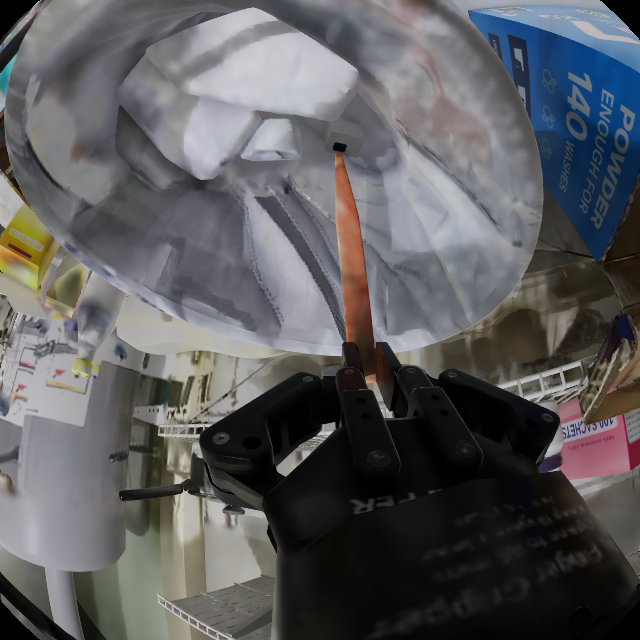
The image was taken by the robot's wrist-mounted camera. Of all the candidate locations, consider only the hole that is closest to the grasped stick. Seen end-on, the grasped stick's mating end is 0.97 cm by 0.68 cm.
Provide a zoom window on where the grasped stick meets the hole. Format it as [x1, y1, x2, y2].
[280, 110, 380, 210]
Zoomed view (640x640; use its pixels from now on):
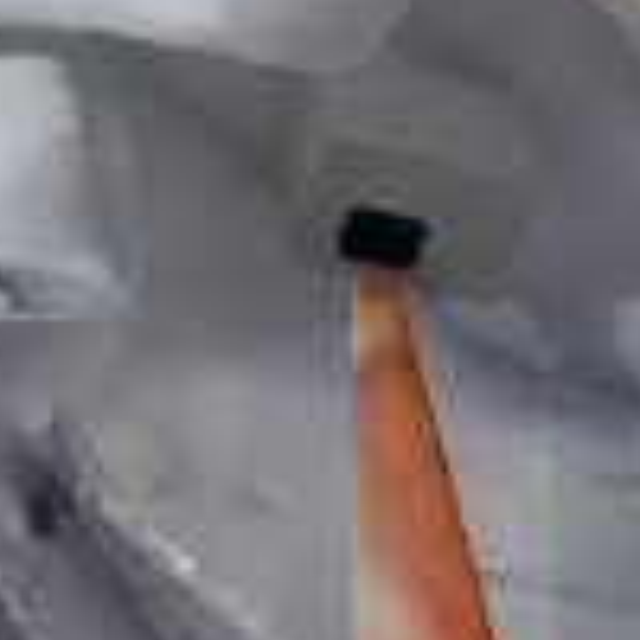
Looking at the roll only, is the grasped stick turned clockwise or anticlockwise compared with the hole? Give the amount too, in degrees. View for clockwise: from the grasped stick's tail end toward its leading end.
Unclear from this view: probably between 4° anticlockwise and 33° anticlockwise. I'd look again from closer, or from another side.
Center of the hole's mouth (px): (382, 239)
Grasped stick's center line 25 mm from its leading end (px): (387, 386)
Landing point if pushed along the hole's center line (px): (366, 239)
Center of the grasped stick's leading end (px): (372, 284)
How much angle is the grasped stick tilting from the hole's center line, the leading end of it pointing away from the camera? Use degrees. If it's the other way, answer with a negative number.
-7
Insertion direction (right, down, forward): [-0.02, -0.88, 0.48]
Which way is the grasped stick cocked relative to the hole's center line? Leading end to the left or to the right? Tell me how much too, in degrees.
0°
